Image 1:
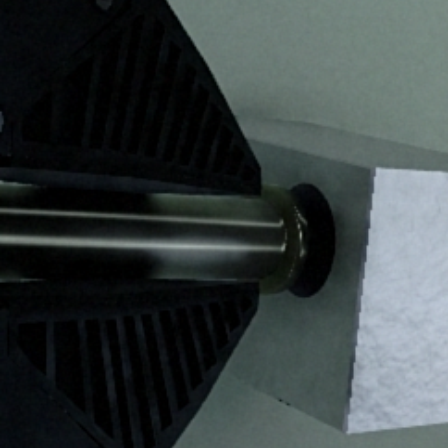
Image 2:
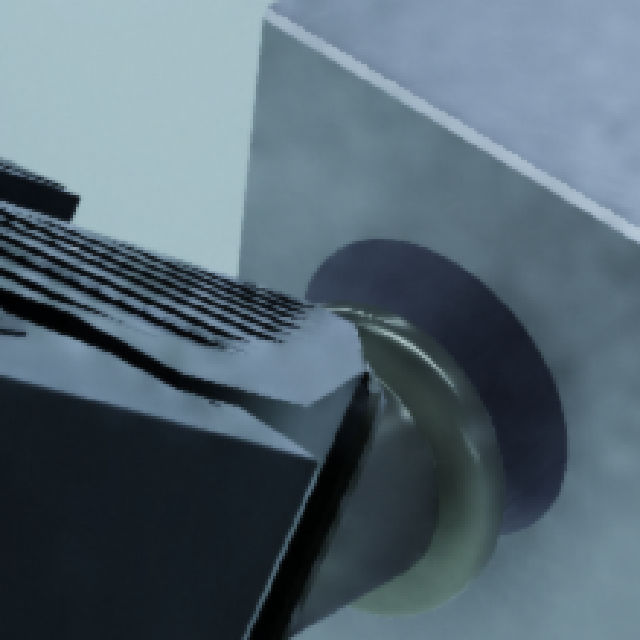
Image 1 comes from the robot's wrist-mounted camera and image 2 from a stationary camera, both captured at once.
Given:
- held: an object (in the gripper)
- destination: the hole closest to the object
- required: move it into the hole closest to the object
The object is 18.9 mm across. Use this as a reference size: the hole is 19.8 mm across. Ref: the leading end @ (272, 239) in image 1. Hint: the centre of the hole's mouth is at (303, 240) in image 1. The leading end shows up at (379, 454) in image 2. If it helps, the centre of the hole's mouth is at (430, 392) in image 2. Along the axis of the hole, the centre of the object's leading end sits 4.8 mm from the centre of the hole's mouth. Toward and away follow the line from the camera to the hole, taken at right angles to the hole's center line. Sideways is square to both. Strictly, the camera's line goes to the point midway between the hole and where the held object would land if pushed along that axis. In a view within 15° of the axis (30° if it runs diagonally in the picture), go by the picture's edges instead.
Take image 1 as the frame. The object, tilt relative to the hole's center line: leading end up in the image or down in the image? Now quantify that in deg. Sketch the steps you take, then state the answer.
Leading end at (272, 239)
30 mm back along its center line: (115, 235)
If it were straight, that would be at (95, 237)
The difference has a component of 2.4 px up in the image
At about 6.55 px/mm, that's 2.4 / 6.55 = 0.4 mm
Its tail end leans asin(0.4 / 30) = 1° that way, so its leading end points down in the image
Answer: 1 degree down
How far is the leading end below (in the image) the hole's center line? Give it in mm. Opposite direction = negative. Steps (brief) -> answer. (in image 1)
Leading end at (272, 239), hole at (303, 240)
Gap along the axis ≈ 4.8 mm
Pushed straight in, it lands at (298, 239)
Its miss has a component of 0.5 px up in the image
Scale that way ≈ 5.77 px/mm
Offset = 0.5 / 5.77 = 0.1 mm
Answer: -0.1
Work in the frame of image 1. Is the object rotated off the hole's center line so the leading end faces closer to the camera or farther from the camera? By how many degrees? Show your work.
If it were straight, the object would be seen about 60° from end-on
It's seen about 49° from end-on
Its tail end leans 60 - 49 = 11° closer to the camera, so its leading end points farther from the camera
Answer: 11 degrees farther
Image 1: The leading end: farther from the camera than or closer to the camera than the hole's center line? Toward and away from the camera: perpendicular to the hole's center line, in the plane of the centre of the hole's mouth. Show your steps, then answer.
Image 1: leading end at (272, 239), hole at (303, 240)
Image 2: leading end at (379, 454), hole at (430, 392)
Let g be the gap along the axis, d the offset away from image 1's camera, and s the offset downward in image 1
s ≈ -0.1 mm
In image 1 it looks 5.0 mm out along the axis: 0.85 g + 0.52 d = 5.0
In image 2 it looks 1.0 mm across the axis (down is positive): 0.64 d + 0.77 s = 1.0
Solving: g = 4.9 mm, d = 1.7 mm
Answer: Farther
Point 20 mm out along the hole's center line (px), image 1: (193, 239)
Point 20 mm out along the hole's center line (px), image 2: (201, 565)
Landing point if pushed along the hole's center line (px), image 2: (429, 415)
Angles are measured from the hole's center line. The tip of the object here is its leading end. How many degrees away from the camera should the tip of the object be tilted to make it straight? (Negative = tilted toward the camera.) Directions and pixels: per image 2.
-8°
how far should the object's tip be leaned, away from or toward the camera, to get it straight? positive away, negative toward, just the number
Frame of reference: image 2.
-8°
